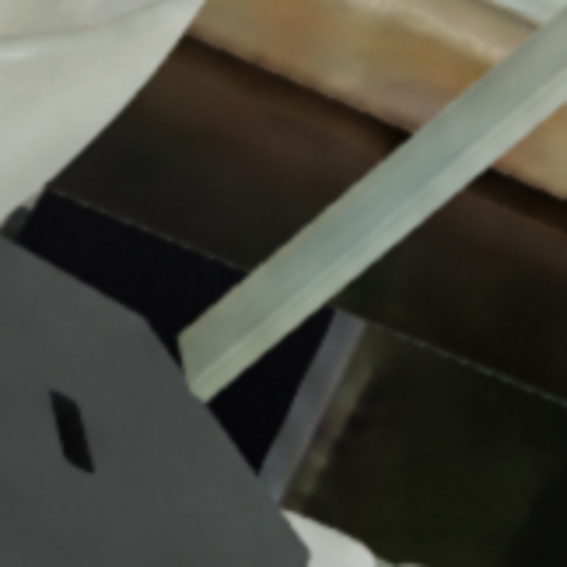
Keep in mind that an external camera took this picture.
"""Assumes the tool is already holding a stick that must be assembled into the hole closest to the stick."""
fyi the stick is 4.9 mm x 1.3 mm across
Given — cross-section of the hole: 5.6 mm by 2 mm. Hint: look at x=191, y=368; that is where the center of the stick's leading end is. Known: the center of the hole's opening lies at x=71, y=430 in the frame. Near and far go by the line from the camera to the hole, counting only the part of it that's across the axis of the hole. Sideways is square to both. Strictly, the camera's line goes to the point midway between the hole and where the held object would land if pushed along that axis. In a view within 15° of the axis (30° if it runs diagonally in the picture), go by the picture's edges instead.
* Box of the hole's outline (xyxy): [47, 386, 95, 475]
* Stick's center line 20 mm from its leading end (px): x=503, y=105
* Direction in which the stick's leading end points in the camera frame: [-0.74, 0.62, 0.26]
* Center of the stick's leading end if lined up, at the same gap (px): x=156, y=345
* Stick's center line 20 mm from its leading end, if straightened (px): x=479, y=84
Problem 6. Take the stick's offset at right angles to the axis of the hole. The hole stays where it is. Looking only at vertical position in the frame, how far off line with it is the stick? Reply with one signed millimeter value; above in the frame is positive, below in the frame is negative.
-2.0 mm
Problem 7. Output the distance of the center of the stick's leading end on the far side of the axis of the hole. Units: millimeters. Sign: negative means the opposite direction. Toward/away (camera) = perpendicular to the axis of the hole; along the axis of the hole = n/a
1.1
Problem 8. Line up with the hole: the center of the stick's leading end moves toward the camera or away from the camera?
Toward
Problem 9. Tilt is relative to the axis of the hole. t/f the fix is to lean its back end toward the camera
true
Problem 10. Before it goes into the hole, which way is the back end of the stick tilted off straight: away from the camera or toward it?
The back end is tilted 4.1° away from the camera.
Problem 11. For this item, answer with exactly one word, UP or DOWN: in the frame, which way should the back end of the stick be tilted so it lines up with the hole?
UP
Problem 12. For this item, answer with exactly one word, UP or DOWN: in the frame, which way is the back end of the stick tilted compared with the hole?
DOWN
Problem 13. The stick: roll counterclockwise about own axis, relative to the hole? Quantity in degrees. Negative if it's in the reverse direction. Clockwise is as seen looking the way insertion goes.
-7.9
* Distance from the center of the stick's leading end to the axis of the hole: 2.3 mm
